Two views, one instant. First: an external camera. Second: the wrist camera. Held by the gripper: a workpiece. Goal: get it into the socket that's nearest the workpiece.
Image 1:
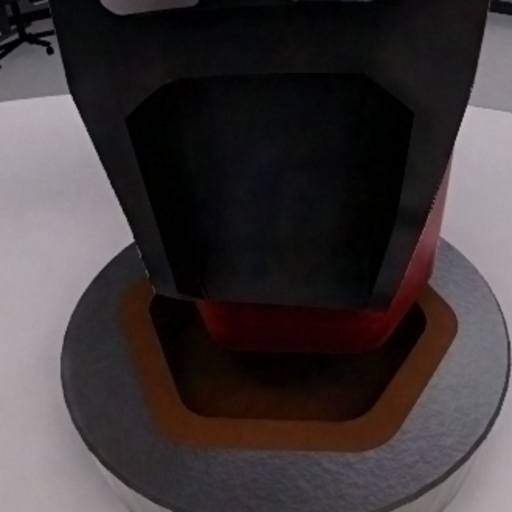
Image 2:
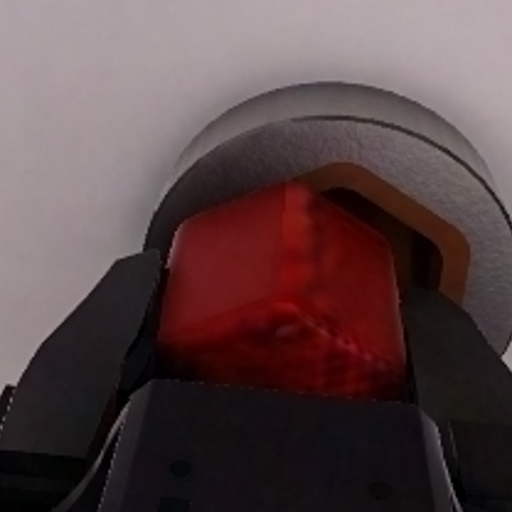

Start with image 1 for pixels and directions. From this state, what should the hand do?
Shift the workpiece 3.2 mm left and 9.1 mm towards the camera. Then guide it straight in.
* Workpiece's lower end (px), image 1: (301,268)
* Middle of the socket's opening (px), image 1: (283,311)
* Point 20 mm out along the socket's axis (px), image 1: (277,203)
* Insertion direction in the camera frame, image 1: [0.10, 0.64, 0.76]
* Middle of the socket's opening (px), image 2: (327,293)
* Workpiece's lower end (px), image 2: (279,280)
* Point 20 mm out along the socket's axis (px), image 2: (328,357)
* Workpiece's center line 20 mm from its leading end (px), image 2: (275,343)
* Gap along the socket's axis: 1.2 mm
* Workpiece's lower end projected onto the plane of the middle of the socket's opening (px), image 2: (279,277)
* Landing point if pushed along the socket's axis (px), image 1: (301,273)
